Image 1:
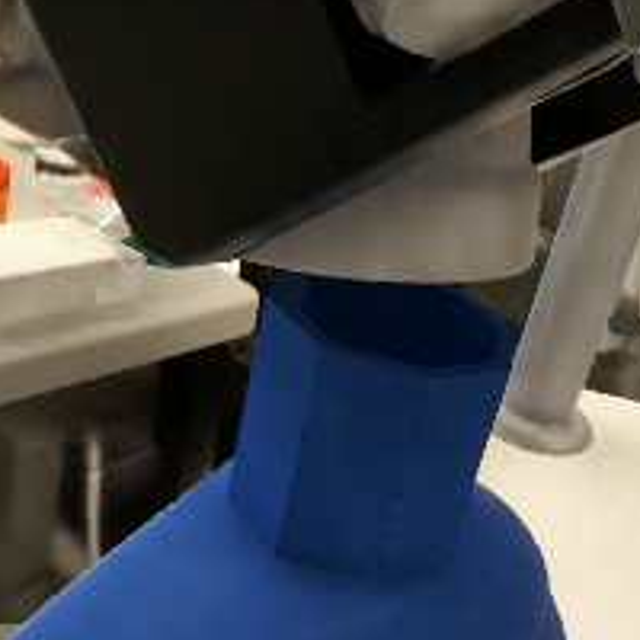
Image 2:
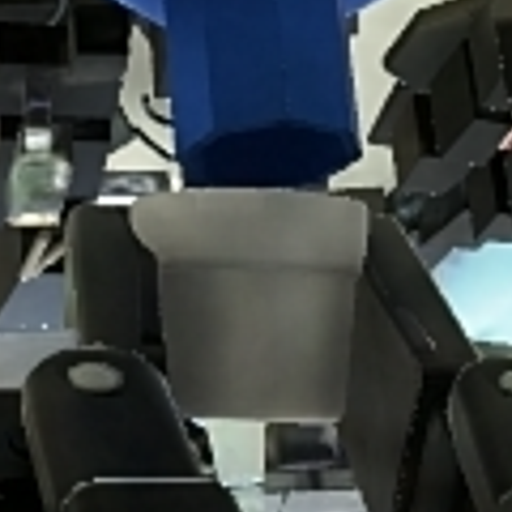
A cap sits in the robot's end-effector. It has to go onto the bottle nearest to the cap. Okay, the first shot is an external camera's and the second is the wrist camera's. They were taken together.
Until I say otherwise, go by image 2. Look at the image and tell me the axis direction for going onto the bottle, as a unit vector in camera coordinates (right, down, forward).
[-0.02, -0.94, 0.34]

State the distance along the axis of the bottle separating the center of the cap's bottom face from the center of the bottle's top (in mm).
3 mm

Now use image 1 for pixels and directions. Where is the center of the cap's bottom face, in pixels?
(374, 248)

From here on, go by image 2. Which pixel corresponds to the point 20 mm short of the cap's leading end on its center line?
(243, 392)

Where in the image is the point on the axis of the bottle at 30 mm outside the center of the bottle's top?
(291, 438)

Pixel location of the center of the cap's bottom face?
(249, 204)

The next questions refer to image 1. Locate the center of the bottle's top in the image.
(401, 314)

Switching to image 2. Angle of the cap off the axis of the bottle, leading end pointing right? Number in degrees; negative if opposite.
6

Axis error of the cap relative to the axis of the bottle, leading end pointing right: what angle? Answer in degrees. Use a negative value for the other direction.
6

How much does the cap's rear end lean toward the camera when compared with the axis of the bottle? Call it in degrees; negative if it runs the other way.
-13

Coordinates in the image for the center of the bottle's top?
(269, 157)

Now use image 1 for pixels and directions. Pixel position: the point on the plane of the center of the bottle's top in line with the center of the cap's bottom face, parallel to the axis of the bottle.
(365, 286)

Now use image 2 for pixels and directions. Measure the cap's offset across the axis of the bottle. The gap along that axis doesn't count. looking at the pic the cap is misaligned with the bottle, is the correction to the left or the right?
to the right

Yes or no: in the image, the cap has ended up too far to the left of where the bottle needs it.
Yes

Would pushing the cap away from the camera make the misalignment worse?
Yes

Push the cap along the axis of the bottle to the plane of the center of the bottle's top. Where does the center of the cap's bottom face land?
(246, 174)
